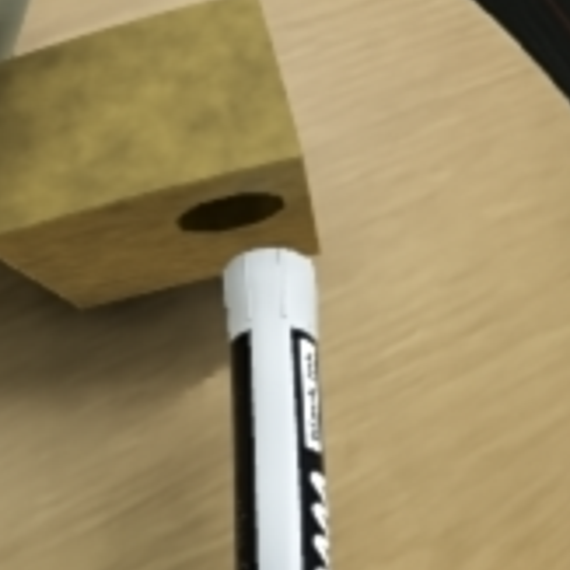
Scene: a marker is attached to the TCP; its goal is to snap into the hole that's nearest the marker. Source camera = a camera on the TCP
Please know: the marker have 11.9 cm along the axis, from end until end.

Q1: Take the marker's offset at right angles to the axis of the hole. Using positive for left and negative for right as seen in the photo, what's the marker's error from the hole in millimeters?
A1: -5.1 mm
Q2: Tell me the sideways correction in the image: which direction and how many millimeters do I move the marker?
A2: Left, 5.1 mm
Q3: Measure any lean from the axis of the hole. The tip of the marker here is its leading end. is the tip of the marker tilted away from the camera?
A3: yes
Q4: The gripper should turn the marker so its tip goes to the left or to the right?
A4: So the tip goes to the left.
